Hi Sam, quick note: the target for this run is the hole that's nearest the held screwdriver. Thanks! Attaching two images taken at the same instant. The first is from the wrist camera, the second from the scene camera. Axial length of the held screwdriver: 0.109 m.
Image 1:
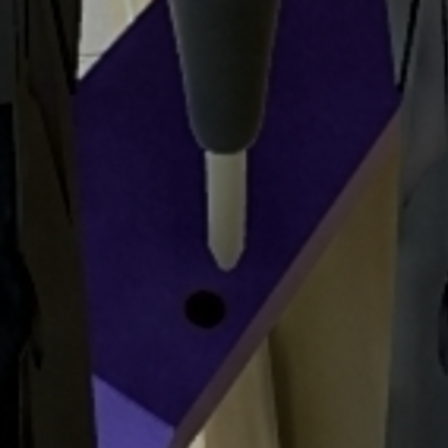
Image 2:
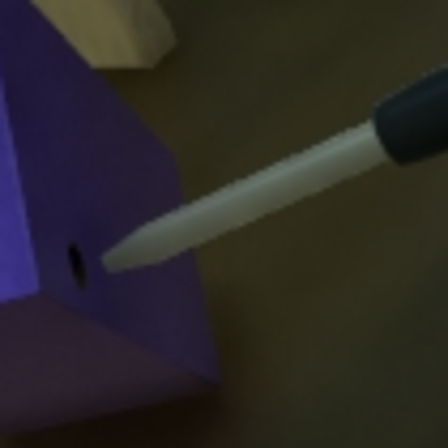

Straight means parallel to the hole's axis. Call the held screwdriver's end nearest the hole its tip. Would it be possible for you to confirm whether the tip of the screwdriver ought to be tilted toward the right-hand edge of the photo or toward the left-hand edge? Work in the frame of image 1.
It ought to be tilted toward the left-hand edge.

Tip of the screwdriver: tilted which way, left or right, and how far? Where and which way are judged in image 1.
9° to the right

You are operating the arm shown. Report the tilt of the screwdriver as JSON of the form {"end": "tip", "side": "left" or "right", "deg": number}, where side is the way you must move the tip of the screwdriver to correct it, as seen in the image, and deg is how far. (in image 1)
{"end": "tip", "side": "left", "deg": 9}

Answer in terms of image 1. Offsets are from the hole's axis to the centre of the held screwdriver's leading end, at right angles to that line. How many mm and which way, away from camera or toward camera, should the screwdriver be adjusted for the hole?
7.1 mm toward the camera.

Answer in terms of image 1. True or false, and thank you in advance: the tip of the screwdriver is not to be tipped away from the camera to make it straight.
True

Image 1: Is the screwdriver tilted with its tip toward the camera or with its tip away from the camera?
It's tilted 5° with its tip away from the camera.
